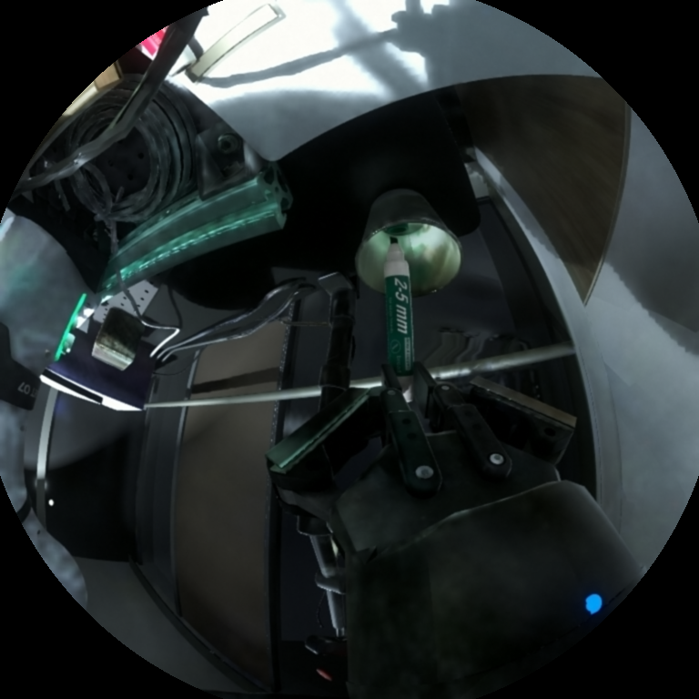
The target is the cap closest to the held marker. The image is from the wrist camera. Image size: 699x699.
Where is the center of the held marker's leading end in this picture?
[392, 236]
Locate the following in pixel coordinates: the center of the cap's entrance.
[397, 230]
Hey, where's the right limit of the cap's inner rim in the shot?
[406, 229]
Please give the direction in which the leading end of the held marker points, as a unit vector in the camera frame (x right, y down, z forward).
[-0.04, -1.00, -0.03]
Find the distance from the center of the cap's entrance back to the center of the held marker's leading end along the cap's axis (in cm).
0.6
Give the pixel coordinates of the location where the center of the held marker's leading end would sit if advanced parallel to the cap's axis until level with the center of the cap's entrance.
[391, 229]
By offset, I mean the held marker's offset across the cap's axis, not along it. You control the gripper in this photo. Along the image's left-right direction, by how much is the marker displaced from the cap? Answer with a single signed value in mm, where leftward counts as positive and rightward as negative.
+4 mm
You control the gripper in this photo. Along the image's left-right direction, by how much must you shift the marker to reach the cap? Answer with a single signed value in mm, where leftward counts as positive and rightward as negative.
-4 mm
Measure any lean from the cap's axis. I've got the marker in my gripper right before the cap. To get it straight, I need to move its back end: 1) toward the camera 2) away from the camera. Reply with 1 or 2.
2
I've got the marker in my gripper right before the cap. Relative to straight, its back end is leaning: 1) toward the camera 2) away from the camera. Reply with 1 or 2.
1
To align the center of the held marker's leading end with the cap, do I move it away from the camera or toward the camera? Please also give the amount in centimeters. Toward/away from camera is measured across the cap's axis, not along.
Can't tell exactly from this view: somewhere between 0.4 cm toward and 0.6 cm away. A closer look or another angle would help.
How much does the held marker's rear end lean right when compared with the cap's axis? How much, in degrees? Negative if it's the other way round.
-3.8
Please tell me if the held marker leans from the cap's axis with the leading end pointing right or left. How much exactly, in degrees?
3.8° right
